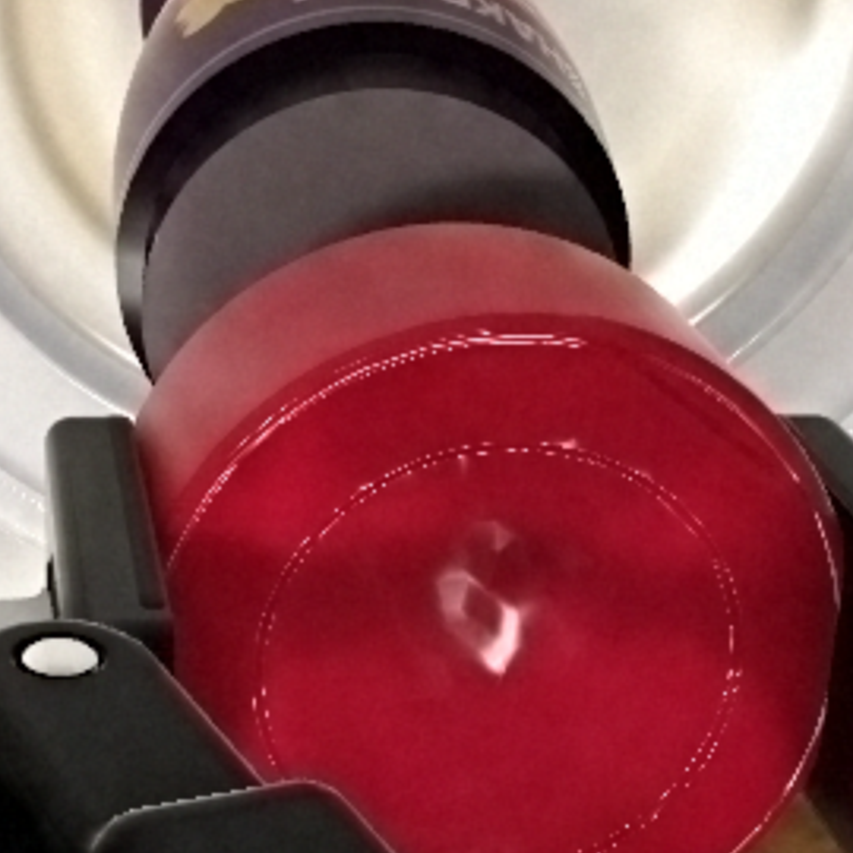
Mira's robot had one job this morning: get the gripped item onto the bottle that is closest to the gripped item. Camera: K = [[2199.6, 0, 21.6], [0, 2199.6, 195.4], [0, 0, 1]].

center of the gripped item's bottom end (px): (431, 530)
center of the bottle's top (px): (378, 316)
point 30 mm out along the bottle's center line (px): (407, 472)
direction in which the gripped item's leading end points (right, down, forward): [-0.03, -0.30, 0.95]
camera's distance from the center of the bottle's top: 19.7 cm
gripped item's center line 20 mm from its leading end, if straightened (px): (459, 674)
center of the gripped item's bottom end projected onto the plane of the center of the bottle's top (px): (399, 364)
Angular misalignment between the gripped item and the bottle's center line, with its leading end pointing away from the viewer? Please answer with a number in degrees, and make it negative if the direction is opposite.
1
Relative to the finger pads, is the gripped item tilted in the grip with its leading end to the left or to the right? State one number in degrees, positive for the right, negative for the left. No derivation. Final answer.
-1
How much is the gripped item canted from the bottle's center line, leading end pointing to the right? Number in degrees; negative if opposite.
-7
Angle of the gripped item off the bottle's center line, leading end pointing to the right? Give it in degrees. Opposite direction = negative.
-7
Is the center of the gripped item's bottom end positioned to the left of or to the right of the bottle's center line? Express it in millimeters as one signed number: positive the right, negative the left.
1.0
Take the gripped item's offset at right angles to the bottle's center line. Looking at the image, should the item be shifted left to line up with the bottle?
Yes
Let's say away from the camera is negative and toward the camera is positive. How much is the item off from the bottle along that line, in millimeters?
-5.0 mm
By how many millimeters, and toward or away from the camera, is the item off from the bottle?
5.0 mm away from the camera.
